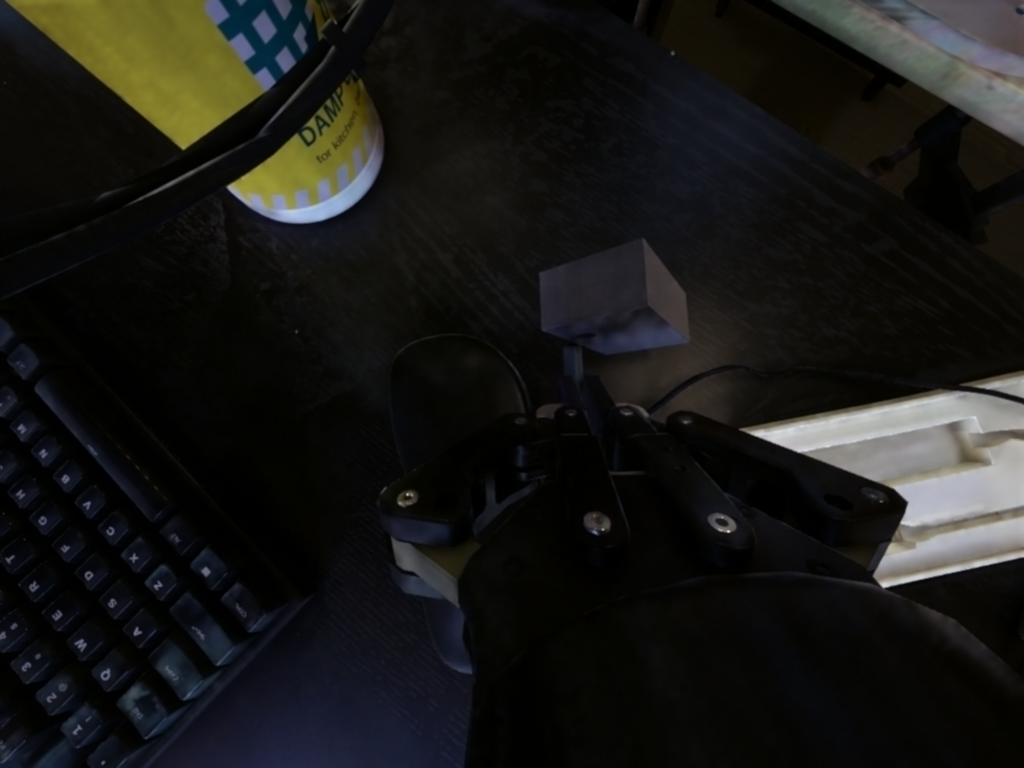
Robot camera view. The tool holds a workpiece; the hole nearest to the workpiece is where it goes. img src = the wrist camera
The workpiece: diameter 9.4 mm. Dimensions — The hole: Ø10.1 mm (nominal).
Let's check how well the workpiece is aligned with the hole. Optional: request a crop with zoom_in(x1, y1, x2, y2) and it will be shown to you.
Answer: zoom_in(520, 300, 620, 400)
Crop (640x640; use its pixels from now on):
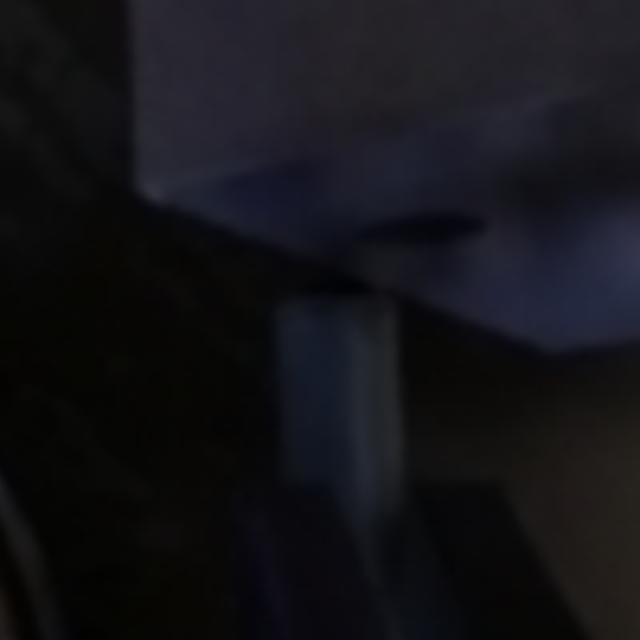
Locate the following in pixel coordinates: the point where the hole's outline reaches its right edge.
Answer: (488, 225)
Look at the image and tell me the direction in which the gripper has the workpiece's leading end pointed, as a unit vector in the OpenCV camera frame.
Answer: [-0.03, -0.99, 0.11]
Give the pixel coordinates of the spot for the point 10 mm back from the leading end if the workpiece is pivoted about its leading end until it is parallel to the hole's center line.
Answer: (338, 408)
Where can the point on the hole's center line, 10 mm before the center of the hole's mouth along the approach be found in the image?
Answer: (428, 357)
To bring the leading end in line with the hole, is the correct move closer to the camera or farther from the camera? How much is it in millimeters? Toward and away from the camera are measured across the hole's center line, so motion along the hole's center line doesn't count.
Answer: 3.2 mm closer
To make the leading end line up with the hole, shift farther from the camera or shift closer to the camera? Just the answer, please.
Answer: closer
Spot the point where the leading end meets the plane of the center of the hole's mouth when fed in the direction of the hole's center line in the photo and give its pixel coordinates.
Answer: (331, 247)
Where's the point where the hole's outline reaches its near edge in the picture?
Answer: (422, 213)
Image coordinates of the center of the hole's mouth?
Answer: (421, 230)
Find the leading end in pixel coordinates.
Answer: (333, 284)
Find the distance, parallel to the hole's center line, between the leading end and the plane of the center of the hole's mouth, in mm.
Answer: 3.0 mm
